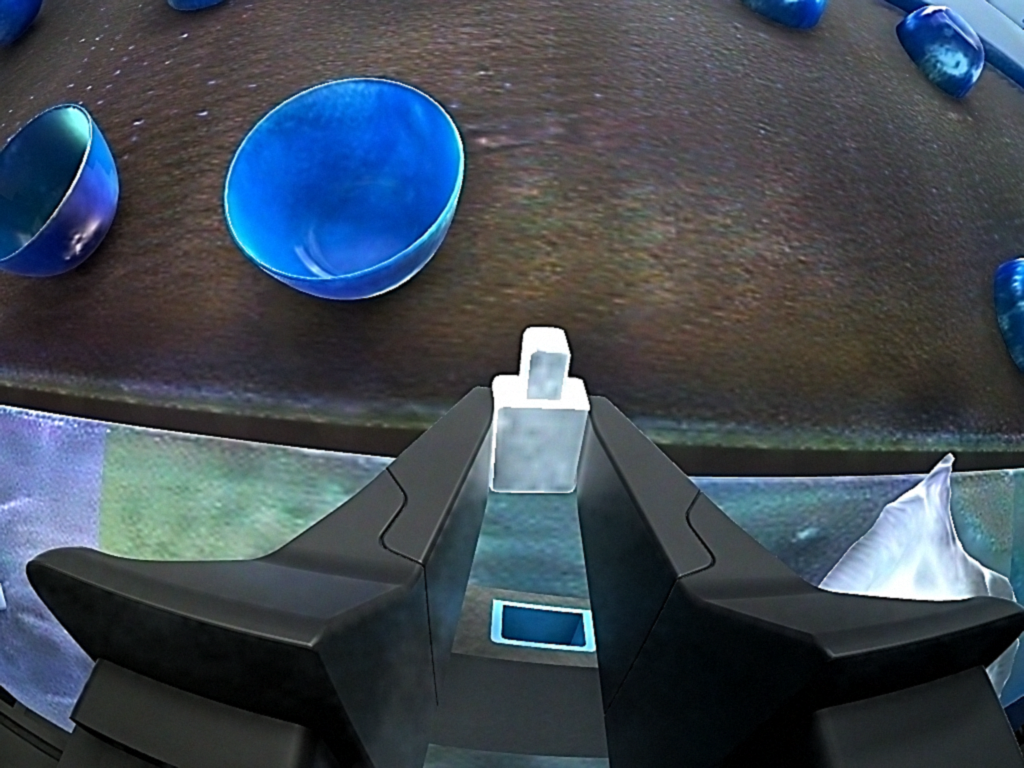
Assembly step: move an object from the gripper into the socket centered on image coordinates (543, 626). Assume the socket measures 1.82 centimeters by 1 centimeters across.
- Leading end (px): (530, 478)

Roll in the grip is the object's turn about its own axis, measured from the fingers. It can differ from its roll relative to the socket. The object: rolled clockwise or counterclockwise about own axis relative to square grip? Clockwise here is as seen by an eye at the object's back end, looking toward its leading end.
Counterclockwise

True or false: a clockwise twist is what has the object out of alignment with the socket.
False
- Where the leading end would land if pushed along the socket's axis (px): (507, 580)
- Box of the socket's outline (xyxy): [501, 604, 586, 647]

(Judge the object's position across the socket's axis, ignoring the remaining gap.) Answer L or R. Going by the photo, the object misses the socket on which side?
L
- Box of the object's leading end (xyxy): [488, 462, 575, 494]
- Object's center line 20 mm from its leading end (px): (540, 397)

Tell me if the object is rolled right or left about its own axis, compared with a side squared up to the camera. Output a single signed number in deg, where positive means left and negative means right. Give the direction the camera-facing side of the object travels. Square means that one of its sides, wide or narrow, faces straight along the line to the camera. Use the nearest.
-9
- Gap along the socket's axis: 29.3 mm
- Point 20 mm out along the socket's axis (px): (564, 560)

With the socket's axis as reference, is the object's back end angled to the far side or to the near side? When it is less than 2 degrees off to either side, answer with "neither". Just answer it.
Near side

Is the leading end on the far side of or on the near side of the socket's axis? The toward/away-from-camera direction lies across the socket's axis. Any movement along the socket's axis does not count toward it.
Far side
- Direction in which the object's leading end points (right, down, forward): [-0.07, 0.84, 0.54]
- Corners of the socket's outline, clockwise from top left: (502, 604), (582, 613), (586, 647), (501, 638)

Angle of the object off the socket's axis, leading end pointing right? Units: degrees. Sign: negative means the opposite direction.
3

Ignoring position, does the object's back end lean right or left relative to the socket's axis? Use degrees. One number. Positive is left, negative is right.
3
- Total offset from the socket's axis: 15.5 mm
